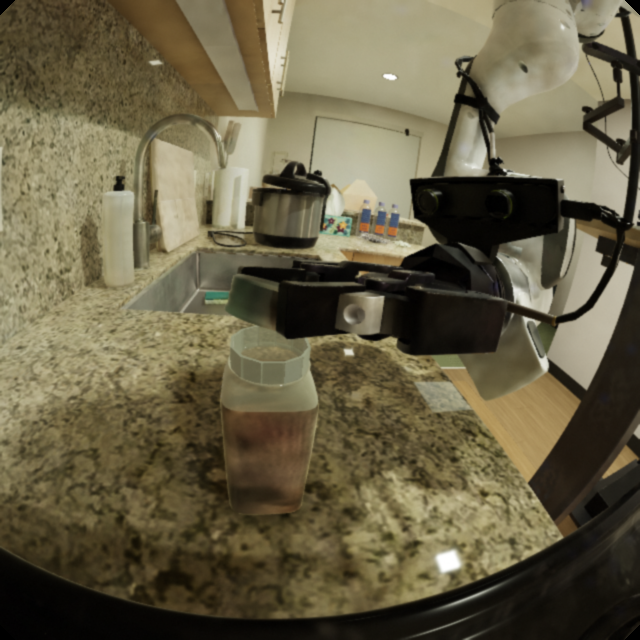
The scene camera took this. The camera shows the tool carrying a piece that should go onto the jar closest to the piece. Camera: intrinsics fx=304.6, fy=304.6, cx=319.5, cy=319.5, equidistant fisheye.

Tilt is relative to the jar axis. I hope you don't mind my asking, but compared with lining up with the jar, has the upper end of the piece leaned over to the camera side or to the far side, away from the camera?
Far side
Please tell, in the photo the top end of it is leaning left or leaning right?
right
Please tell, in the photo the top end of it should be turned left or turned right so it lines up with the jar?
left
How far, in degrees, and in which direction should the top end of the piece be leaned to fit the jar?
12° to the left
